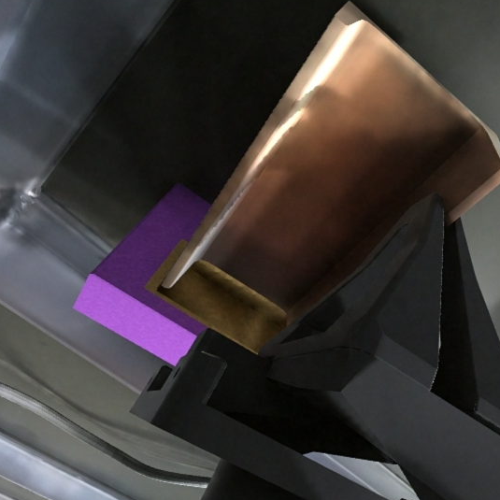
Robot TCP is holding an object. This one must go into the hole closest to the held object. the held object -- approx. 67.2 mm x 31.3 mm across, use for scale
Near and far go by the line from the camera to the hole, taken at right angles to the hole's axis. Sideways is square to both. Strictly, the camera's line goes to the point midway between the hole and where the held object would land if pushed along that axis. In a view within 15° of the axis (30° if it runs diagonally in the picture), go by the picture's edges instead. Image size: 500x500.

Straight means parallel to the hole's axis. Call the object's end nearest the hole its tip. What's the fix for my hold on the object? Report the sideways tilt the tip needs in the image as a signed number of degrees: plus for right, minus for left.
-2°

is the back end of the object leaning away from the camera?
yes

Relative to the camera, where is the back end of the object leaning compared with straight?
Away from the camera
